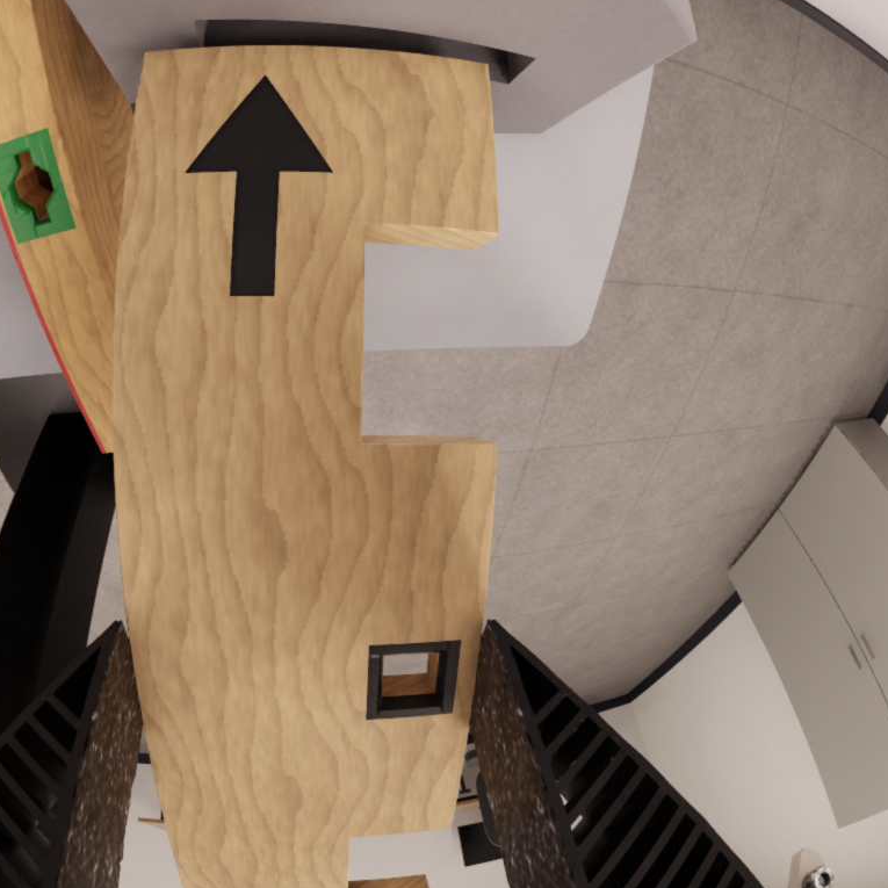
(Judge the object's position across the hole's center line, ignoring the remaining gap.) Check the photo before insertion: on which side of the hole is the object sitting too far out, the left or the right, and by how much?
The left, 10.9 mm
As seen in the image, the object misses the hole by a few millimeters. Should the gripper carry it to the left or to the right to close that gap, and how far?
To the right, 10.9 mm
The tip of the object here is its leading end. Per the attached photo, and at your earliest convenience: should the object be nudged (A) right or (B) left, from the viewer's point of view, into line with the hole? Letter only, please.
A
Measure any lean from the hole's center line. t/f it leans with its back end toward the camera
true
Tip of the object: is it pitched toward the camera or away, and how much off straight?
Away, 6°
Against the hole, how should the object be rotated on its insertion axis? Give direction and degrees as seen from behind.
Clockwise 3°
